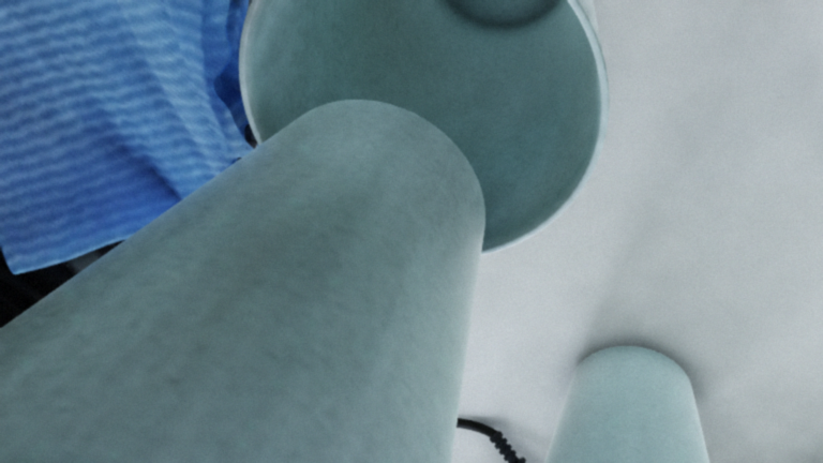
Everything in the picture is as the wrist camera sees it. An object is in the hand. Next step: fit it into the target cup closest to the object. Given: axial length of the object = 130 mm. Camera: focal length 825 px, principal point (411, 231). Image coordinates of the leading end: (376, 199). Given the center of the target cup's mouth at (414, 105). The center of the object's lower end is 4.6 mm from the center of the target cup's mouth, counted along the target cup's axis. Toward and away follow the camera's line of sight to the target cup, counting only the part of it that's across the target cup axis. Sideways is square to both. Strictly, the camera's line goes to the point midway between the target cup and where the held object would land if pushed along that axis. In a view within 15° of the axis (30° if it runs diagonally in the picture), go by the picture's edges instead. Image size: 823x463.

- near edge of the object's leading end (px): (424, 115)
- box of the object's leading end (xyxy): [274, 97, 485, 289]
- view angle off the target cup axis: 29°
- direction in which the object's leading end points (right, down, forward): [0.28, -0.54, 0.79]
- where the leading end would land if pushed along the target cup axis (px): (382, 190)
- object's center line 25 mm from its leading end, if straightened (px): (345, 257)

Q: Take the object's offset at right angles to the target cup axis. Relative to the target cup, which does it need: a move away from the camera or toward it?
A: toward

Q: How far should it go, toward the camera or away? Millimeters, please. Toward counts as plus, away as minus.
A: +26.0 mm

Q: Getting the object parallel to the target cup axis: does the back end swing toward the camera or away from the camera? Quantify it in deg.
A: toward, 1°

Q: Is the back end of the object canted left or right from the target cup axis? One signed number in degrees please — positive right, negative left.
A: -2

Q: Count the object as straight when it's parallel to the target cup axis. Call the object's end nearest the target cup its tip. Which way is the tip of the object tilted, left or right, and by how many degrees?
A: Right, 2 degrees
